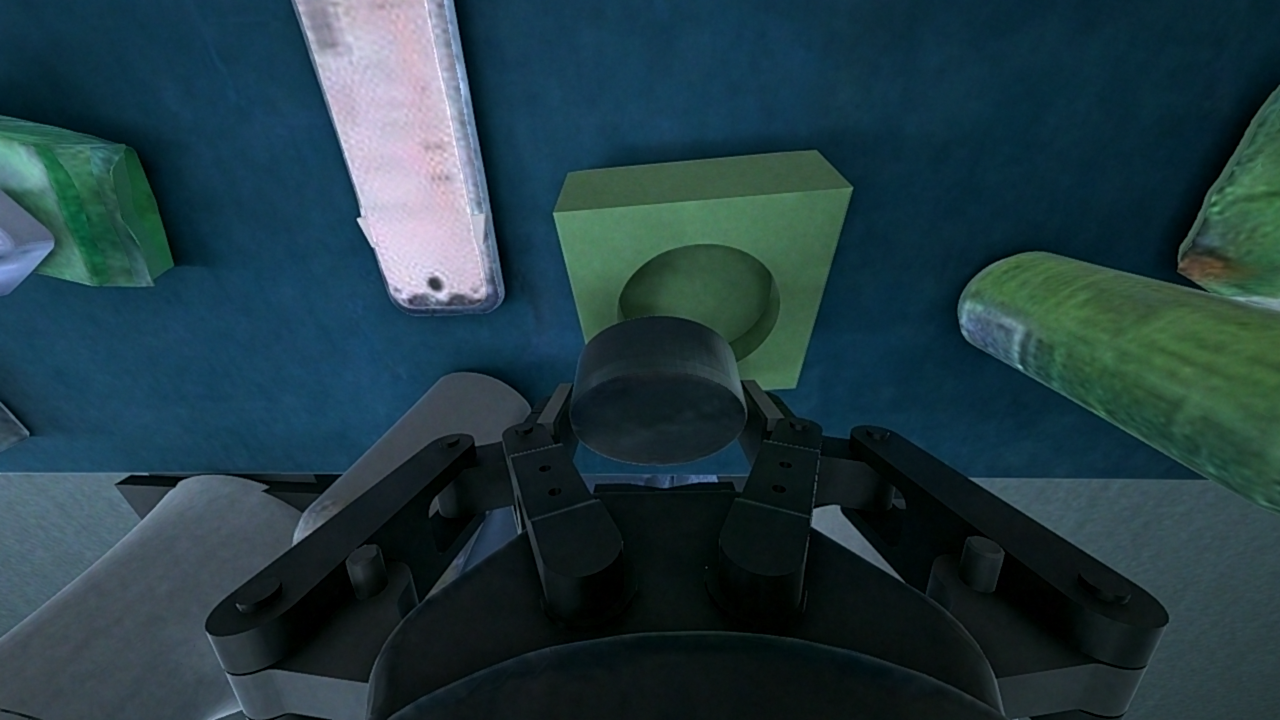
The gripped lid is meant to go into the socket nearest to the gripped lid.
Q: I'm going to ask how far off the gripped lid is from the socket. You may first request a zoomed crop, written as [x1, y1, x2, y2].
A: [430, 130, 850, 550]
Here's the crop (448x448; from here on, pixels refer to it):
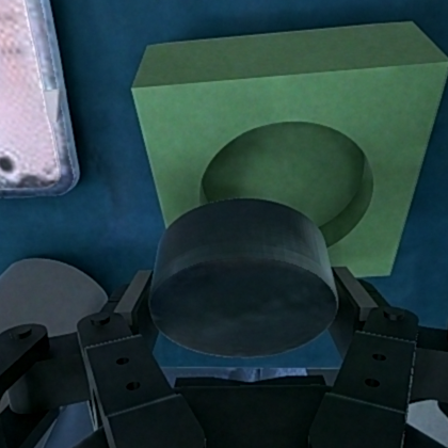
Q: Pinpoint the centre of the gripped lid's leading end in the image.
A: (241, 259)
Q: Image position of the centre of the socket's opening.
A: (285, 199)
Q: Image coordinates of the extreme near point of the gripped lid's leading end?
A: (231, 197)
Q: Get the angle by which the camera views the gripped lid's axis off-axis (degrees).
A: 50.8 degrees
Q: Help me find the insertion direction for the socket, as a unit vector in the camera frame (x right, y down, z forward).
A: [0.00, -0.70, 0.71]
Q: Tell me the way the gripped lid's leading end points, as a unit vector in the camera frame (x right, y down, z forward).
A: [0.00, -0.75, 0.66]
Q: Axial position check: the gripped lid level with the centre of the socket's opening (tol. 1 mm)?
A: no
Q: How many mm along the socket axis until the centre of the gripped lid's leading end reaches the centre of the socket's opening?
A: 24 mm
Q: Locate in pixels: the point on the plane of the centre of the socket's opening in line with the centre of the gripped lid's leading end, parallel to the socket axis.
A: (240, 217)
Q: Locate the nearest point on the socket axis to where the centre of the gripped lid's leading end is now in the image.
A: (291, 241)
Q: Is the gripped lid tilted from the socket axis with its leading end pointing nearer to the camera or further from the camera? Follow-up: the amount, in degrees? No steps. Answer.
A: nearer, 4.3 degrees
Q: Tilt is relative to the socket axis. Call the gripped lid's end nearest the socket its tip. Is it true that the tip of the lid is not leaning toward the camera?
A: No
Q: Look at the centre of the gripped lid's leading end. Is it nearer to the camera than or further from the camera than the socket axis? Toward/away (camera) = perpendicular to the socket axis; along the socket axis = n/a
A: further
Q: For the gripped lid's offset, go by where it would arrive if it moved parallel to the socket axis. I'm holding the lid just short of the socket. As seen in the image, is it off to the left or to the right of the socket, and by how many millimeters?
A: To the left, 18 mm
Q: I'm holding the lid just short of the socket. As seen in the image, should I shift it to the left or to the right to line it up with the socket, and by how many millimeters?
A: To the right, 18 mm
